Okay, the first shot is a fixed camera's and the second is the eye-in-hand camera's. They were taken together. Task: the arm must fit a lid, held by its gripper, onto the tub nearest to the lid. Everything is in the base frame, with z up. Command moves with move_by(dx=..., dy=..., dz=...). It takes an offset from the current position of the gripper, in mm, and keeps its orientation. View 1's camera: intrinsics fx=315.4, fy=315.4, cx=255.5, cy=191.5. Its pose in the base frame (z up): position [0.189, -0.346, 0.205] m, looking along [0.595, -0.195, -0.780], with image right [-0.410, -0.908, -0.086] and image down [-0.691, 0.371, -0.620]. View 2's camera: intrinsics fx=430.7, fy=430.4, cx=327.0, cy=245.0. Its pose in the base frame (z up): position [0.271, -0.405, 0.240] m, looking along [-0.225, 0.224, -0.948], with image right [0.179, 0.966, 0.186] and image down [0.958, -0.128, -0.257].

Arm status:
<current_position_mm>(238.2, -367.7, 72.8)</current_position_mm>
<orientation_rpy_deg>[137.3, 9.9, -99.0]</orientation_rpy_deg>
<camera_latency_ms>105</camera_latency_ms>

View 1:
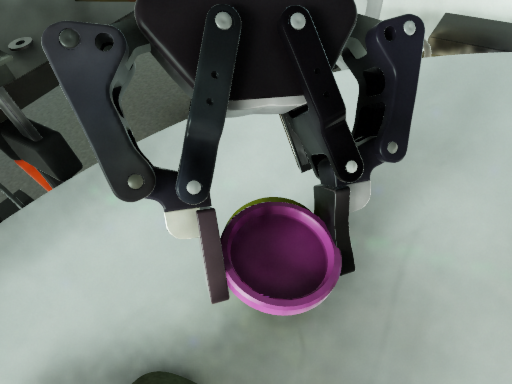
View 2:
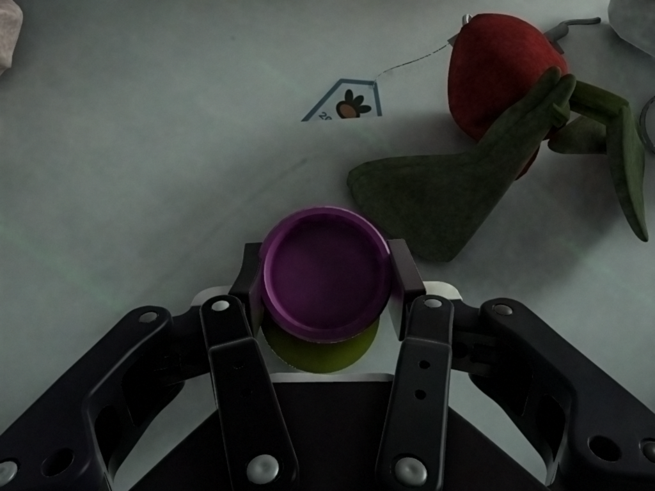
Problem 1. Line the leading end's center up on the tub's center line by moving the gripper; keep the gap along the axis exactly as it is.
move_by(dx=12.0, dy=-2.8, dz=0.0)

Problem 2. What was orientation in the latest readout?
[137.3, 9.9, -99.0]

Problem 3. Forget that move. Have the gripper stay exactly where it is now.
move_by(dx=0.0, dy=0.0, dz=0.0)
